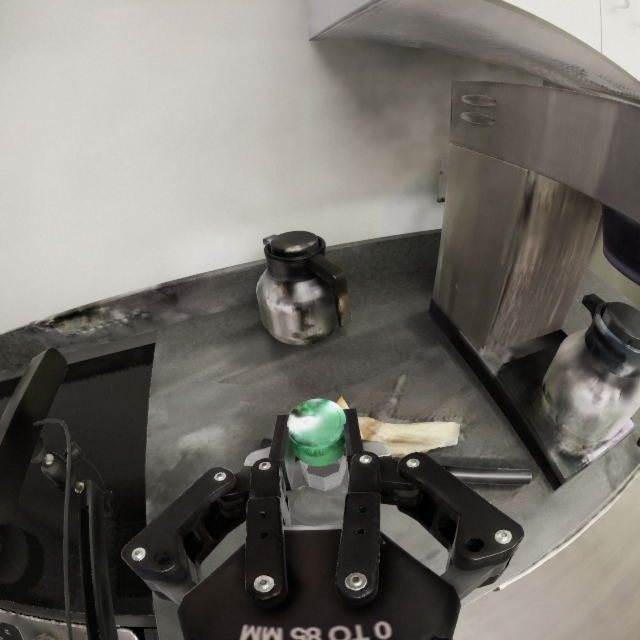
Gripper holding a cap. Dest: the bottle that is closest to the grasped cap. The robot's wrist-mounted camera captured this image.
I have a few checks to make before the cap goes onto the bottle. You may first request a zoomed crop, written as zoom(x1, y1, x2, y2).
zoom(270, 390, 390, 510)
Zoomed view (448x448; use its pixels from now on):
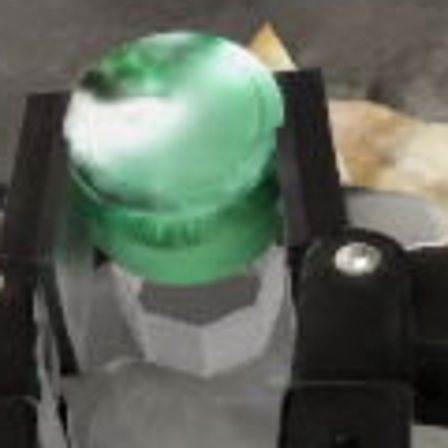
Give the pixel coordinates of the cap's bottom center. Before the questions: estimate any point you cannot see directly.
[187, 194]
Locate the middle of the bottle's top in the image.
[196, 261]
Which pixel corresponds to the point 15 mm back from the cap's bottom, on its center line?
[175, 137]
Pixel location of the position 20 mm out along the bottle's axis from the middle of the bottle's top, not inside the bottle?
[189, 194]
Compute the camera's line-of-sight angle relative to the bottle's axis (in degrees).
27.7°
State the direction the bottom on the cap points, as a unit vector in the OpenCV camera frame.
[0.11, 0.79, 0.60]
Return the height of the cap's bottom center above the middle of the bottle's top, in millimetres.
9.9 mm
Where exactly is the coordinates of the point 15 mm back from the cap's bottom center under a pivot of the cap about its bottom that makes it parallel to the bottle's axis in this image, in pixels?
[181, 138]
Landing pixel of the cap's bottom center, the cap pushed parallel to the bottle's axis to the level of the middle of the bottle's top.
[191, 227]
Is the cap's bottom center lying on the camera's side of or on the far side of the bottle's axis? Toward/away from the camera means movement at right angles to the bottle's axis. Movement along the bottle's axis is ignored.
far side
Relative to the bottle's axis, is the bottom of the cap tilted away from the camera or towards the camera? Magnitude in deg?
towards, 1.4°
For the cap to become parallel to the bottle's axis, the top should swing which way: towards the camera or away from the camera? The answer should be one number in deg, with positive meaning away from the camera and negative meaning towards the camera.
-1.4
